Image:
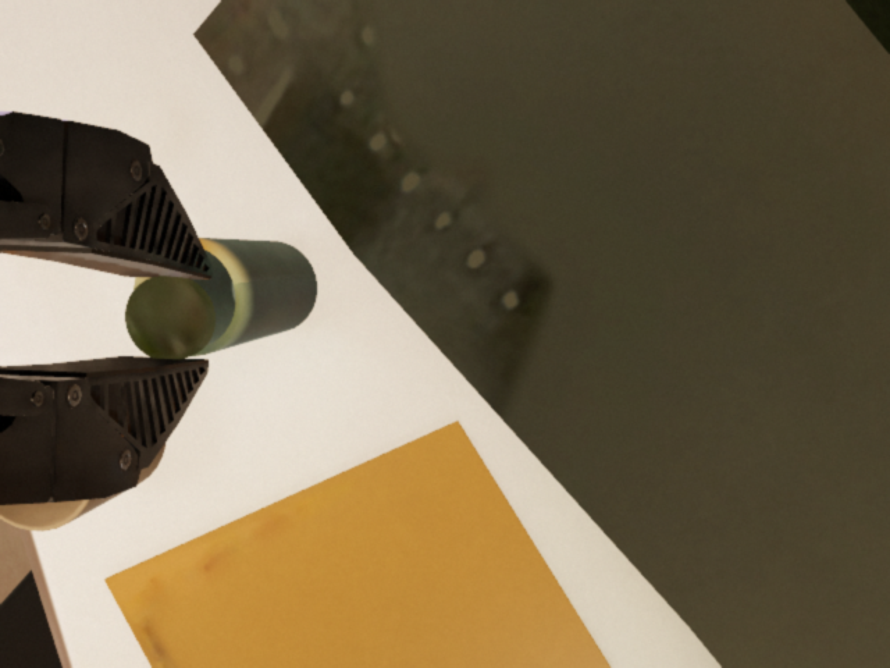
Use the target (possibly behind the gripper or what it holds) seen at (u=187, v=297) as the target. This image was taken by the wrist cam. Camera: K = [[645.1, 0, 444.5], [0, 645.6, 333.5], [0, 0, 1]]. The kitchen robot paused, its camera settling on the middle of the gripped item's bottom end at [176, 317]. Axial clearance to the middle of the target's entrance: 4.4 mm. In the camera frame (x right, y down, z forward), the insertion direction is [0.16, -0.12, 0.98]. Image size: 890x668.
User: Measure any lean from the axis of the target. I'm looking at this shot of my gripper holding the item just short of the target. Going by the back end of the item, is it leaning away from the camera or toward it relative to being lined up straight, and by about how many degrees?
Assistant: Toward the camera, 3.6°
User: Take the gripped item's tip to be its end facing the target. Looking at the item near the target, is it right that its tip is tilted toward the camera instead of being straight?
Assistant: No
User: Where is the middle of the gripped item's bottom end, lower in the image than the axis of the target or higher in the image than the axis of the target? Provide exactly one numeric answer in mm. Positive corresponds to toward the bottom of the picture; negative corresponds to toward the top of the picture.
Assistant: +6
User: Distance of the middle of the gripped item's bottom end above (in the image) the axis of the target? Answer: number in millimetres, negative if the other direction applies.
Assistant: -6
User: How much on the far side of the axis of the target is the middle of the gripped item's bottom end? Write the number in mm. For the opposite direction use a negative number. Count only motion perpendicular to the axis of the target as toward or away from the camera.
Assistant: +2
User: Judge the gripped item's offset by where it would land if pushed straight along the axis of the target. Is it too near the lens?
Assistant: No
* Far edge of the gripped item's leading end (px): [137, 322]
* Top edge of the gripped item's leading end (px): [168, 275]
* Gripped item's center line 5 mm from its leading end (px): [167, 318]
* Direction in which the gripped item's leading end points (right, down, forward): [0.10, -0.11, 0.99]
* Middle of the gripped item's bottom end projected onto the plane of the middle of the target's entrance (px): [184, 315]
